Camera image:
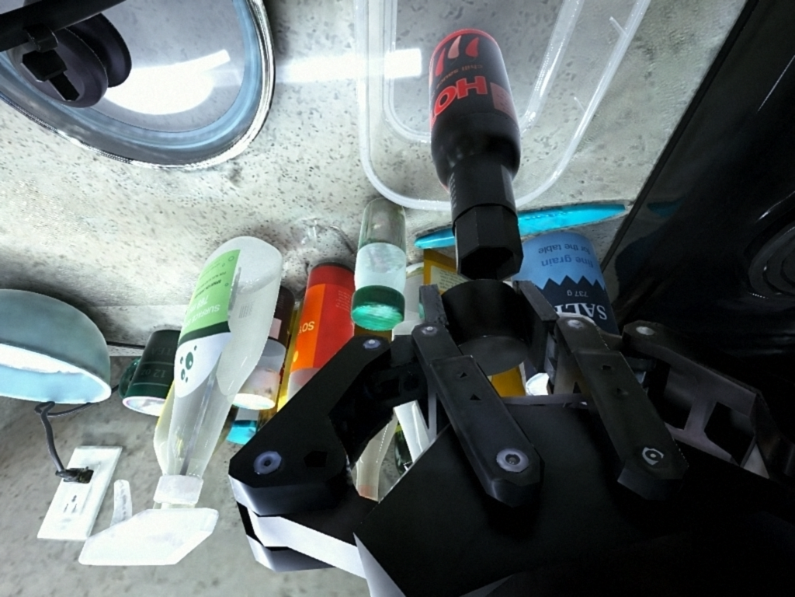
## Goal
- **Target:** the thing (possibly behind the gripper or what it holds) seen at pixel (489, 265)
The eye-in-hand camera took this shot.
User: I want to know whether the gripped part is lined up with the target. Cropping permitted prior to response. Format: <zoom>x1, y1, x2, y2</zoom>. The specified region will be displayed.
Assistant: <zoom>370, 180, 570, 380</zoom>
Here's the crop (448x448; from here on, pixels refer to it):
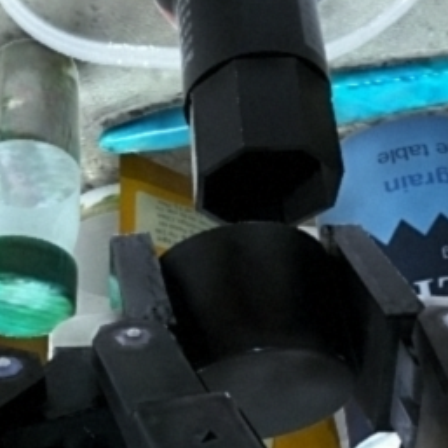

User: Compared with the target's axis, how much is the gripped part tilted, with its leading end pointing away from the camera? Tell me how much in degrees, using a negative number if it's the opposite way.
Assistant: 4

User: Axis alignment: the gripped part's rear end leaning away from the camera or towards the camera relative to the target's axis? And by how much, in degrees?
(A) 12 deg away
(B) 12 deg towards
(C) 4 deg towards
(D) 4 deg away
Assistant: C

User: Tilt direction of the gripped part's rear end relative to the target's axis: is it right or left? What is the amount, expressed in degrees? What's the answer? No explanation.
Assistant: 5 deg right

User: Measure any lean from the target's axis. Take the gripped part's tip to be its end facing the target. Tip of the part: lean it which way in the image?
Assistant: Right

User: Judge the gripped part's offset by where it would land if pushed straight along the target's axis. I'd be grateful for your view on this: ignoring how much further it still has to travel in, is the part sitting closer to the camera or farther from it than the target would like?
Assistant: farther

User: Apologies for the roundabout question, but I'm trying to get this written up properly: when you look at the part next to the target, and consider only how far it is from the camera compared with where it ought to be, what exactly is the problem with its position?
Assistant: It's too far from the camera

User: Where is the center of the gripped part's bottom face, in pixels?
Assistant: (234, 279)

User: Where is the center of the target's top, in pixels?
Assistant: (267, 191)

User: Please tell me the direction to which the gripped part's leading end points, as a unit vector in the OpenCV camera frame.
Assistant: [-0.04, -0.79, 0.61]

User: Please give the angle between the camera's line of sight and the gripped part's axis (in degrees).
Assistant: 55

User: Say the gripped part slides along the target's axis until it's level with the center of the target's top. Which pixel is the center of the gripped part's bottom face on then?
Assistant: (227, 203)
